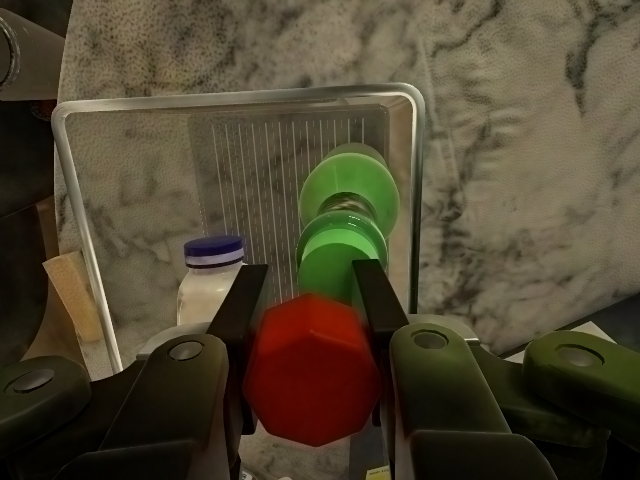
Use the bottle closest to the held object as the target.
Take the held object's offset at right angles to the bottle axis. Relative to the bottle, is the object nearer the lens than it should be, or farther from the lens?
Farther
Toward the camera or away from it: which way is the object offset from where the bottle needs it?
Away
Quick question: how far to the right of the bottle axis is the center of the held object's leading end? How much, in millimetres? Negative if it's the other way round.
-3
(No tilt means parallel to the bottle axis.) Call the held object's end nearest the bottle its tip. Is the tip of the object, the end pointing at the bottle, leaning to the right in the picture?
No
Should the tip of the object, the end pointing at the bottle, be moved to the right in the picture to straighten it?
Yes
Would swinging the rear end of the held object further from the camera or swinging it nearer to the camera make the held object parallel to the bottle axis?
Further
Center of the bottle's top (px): (337, 281)
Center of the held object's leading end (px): (312, 348)
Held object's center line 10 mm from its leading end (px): (312, 381)
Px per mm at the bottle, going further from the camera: 3.4
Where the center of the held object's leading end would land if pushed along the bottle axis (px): (325, 288)
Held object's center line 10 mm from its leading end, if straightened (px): (305, 381)
